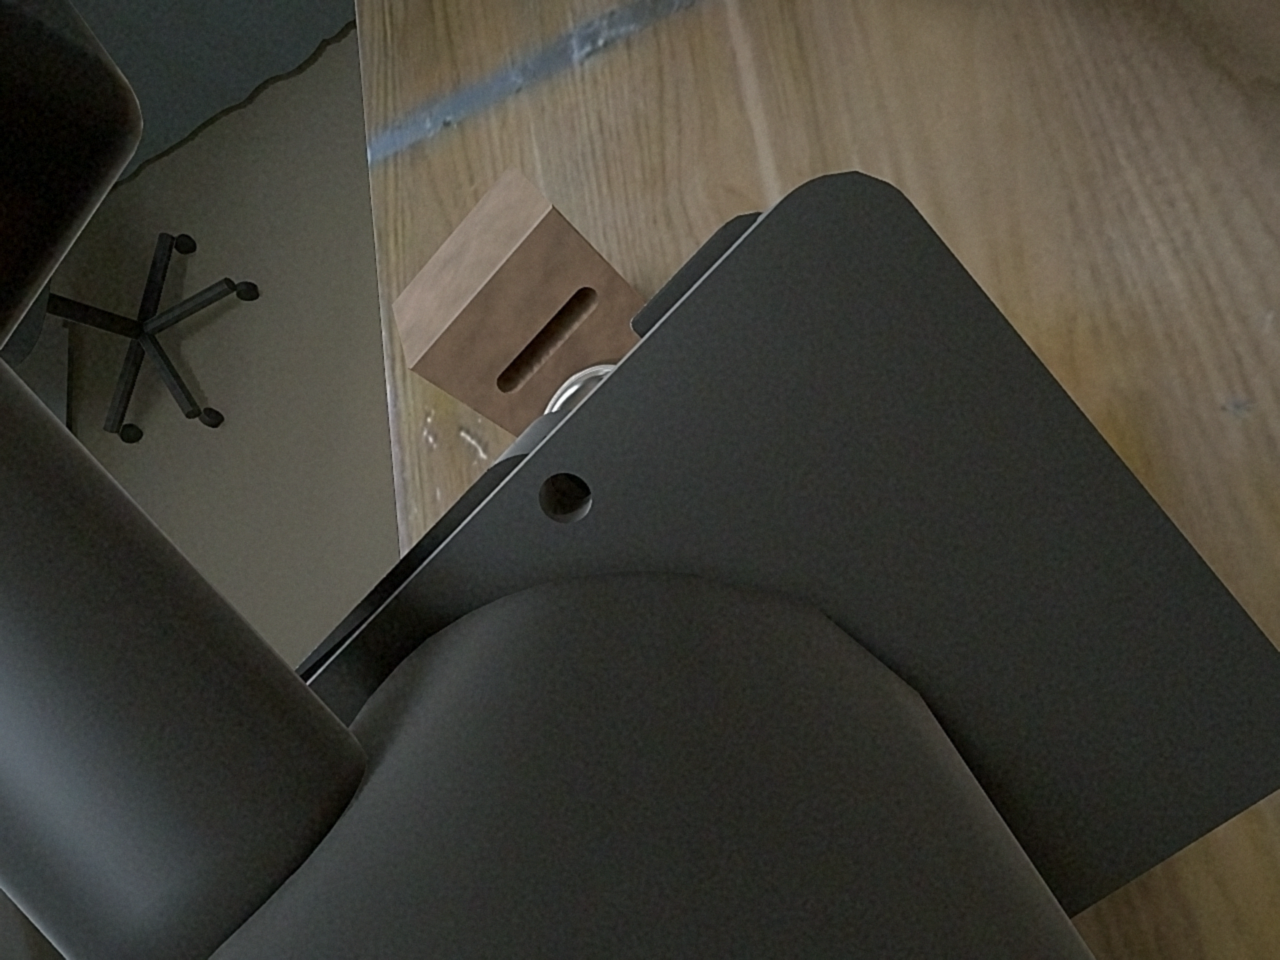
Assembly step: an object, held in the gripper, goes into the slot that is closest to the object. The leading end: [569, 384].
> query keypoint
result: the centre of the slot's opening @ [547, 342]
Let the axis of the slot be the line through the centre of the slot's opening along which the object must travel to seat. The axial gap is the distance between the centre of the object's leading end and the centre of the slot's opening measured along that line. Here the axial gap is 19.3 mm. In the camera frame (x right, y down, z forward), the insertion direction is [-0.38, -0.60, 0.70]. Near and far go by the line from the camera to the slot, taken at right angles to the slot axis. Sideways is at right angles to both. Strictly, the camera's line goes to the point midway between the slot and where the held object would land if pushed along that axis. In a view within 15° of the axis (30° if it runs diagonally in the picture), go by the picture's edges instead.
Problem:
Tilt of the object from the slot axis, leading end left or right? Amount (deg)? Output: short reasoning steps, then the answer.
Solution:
Leading end at [569, 384]
10 mm back along its center line: [582, 404]
If it were straight, that would be at [580, 401]
The difference has a component of 0.3 px right
At about 3.54 px/mm, that's 0.3 / 3.54 = 0.1 mm
Its rear end leans asin(0.1 / 10) = 1° that way, so its leading end points left
Answer: 1° left

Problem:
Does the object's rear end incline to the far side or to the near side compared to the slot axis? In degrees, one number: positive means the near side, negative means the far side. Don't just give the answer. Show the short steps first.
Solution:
Leading end at [569, 384]
10 mm back along its center line: [582, 404]
If it were straight, that would be at [580, 401]
The difference has a component of 4.1 px to the far side
At about 2.88 px/mm, that's 4.1 / 2.88 = 1.4 mm
Its rear end leans asin(1.4 / 10) = 8° that way, so its leading end points to the near side
Answer: -8

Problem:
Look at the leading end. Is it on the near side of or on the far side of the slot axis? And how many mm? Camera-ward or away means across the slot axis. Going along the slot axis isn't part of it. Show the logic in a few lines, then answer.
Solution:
Leading end at [569, 384], slot at [547, 342]
Gap along the axis ≈ 19.3 mm
Pushed straight in, it lands at [550, 354]
Its miss has a component of 12.2 px to the far side
Scale that way ≈ 2.84 px/mm
Offset = 12.2 / 2.84 = 4.3 mm
Answer: 4.3 mm to the far side

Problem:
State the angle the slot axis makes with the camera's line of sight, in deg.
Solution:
30

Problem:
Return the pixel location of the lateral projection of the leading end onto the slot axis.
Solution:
[566, 371]
